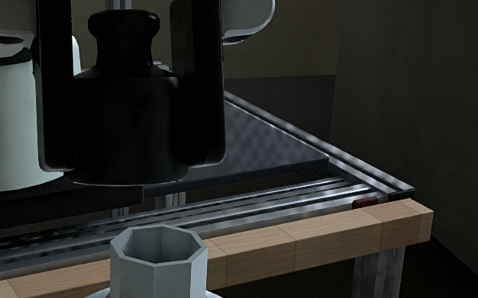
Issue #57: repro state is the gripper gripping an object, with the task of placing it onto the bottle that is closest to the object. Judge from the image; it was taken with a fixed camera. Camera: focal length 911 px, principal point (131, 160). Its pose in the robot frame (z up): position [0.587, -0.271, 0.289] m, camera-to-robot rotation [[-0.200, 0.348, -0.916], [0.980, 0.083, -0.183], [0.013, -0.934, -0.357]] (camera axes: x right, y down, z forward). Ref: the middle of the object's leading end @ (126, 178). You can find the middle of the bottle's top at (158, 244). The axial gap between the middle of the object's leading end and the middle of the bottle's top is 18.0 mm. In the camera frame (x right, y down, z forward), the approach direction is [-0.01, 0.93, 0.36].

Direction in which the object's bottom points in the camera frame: [0.02, 0.99, 0.11]
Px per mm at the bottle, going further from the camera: 1.9
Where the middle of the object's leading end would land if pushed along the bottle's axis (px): (125, 251)
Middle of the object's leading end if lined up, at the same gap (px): (160, 171)

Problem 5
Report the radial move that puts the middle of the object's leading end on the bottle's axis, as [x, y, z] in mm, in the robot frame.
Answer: [-5.6, 6.7, 0.0]

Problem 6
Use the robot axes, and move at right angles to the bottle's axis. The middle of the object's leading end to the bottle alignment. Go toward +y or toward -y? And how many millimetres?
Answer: 7 mm +y

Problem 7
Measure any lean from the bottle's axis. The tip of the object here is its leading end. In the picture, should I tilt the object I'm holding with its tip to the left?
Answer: Yes

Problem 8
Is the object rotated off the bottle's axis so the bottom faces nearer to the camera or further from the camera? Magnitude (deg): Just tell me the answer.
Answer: 15 degrees nearer

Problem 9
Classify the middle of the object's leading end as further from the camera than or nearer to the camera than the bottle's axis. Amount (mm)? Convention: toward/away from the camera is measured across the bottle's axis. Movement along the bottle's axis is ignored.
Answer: 4 mm nearer

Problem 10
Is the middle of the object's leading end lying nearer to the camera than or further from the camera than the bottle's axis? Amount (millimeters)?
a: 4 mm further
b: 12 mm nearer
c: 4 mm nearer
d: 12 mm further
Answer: c

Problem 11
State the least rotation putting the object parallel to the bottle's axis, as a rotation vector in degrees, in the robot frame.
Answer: [-4, 14, 0]
